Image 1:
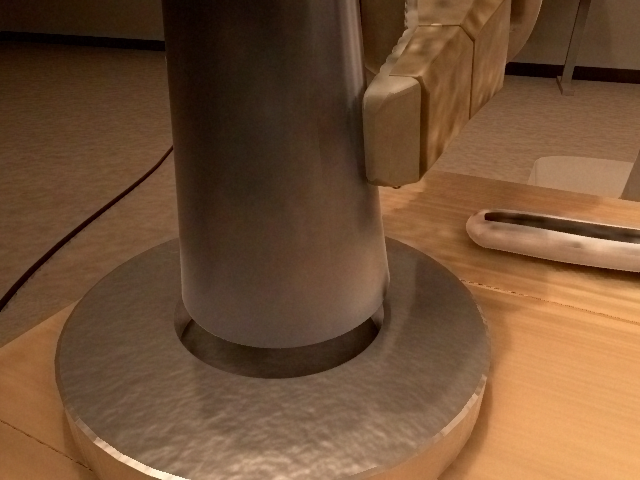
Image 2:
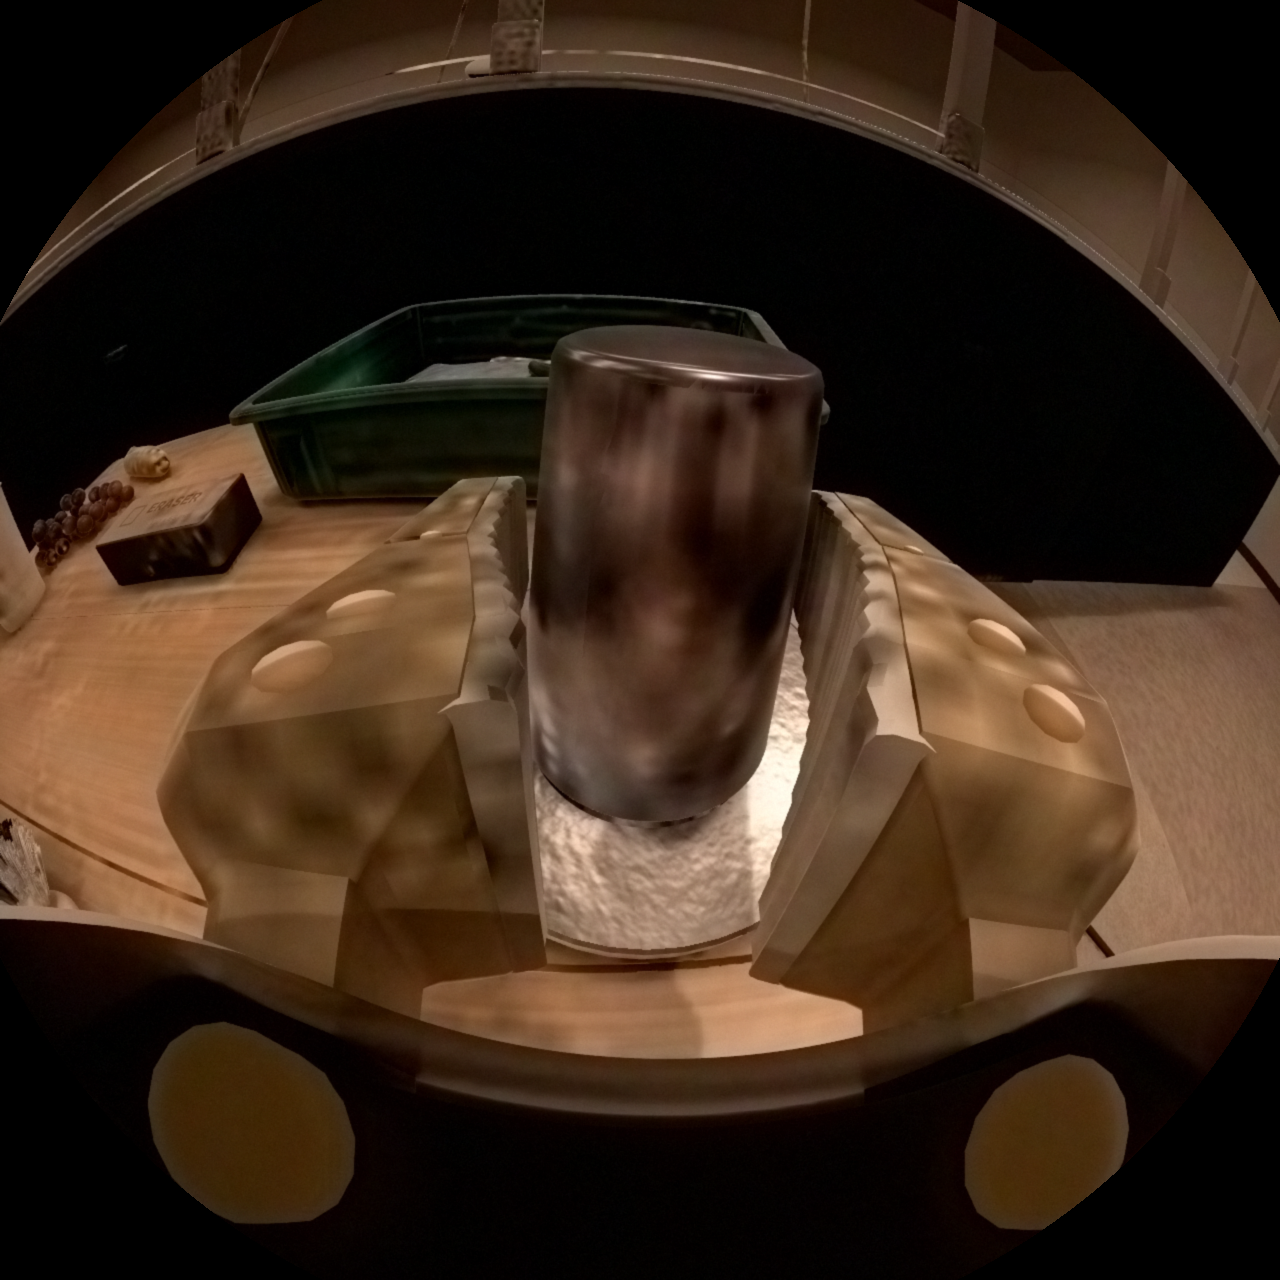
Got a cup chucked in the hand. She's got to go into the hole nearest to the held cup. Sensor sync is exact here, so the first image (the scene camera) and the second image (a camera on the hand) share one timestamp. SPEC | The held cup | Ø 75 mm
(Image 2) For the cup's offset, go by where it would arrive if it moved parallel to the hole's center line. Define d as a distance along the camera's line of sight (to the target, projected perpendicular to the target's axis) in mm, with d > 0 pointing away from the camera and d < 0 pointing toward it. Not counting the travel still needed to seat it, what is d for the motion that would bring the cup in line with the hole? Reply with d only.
4

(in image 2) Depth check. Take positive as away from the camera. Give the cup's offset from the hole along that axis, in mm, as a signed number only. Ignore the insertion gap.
-4

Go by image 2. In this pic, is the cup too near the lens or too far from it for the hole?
Too near

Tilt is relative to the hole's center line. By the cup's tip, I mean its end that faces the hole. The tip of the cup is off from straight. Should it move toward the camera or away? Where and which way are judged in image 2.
away
